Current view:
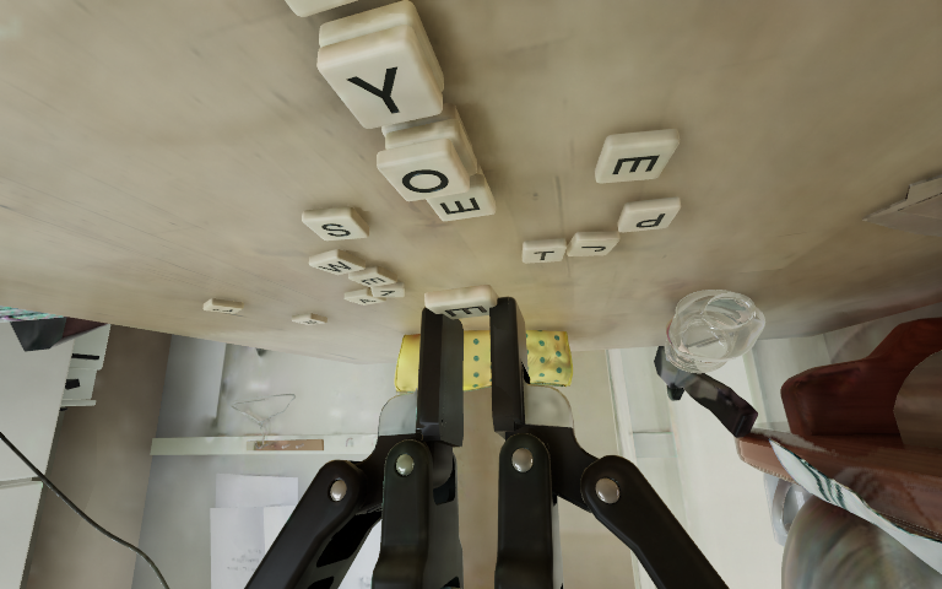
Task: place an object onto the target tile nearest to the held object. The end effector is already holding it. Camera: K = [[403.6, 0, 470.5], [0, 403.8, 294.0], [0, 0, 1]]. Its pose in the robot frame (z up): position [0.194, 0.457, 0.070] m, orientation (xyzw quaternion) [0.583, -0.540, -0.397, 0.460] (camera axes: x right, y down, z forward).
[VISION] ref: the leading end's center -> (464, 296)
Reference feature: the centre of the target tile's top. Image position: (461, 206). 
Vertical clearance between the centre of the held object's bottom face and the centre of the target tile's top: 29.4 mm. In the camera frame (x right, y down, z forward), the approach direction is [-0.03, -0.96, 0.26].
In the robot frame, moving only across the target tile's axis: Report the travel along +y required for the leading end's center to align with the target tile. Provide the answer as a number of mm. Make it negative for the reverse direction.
+0.2
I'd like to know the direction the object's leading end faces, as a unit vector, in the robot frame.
[-0.02, 0.02, -1.00]
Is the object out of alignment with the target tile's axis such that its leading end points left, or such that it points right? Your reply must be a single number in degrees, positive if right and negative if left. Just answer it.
-1.4
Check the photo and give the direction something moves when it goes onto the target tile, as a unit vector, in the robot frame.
[0.00, 0.00, -1.00]
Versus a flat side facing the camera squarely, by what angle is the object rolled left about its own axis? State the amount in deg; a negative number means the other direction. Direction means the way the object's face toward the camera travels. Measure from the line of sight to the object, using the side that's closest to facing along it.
+14.2
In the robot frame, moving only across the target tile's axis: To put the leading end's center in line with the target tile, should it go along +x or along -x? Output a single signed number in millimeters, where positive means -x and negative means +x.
+0.3
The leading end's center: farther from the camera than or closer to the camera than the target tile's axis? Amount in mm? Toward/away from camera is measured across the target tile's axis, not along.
0.3 mm closer
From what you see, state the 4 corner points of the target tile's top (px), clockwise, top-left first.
(421, 196), (484, 186), (497, 215), (442, 223)
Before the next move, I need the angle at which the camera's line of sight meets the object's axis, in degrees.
74.0
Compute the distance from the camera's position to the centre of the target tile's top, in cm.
13.0 cm
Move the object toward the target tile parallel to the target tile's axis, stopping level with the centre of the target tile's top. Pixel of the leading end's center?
(462, 205)
